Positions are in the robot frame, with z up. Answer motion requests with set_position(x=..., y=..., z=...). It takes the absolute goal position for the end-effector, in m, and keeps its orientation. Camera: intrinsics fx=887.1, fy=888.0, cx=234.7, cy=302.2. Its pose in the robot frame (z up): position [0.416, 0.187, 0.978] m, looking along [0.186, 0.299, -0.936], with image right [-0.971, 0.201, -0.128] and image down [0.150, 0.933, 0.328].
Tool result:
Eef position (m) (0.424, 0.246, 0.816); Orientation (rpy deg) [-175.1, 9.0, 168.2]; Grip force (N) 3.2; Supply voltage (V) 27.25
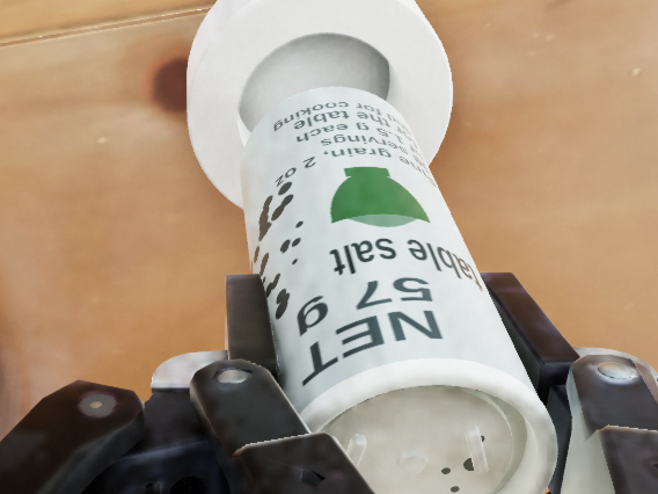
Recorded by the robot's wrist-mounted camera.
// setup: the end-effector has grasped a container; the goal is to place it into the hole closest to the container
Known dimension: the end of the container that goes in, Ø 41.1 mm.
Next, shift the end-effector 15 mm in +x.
set_position(x=0.439, y=0.246, z=0.816)
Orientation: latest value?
[-175.1, 9.0, 168.2]
